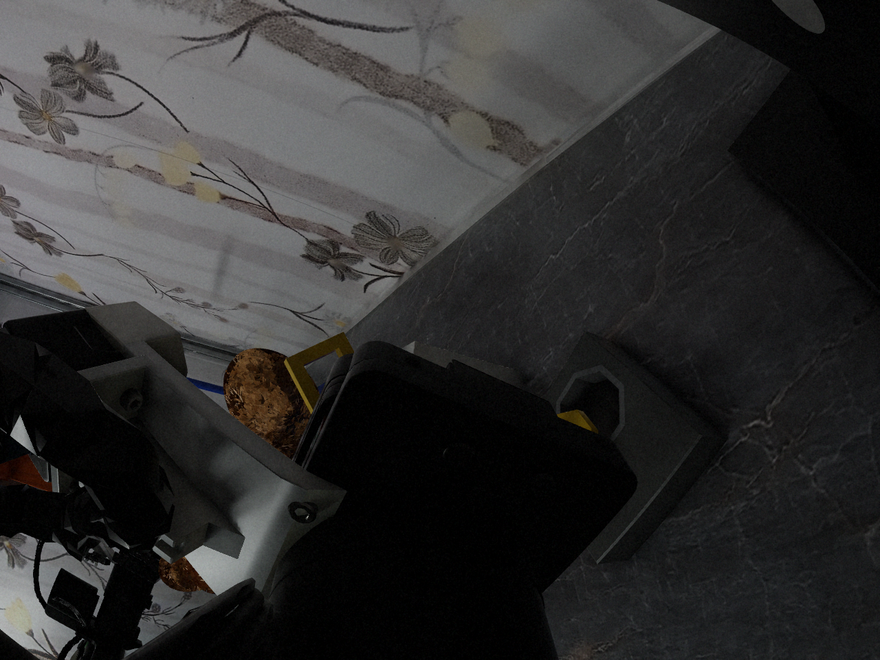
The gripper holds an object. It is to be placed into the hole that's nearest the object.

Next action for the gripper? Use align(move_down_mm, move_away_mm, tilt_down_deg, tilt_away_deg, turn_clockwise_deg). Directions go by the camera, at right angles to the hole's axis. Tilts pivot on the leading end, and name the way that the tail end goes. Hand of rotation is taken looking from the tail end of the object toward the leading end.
align(-20.3, -1.8, 5, -4, 0)
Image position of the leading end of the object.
[569, 451]
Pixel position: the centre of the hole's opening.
[587, 412]
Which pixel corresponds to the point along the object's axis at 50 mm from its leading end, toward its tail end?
[485, 427]
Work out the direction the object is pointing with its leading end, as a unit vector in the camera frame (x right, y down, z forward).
[0.86, 0.35, 0.36]
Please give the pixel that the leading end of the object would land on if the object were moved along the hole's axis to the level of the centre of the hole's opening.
[577, 452]
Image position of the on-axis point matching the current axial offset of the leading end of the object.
[580, 410]
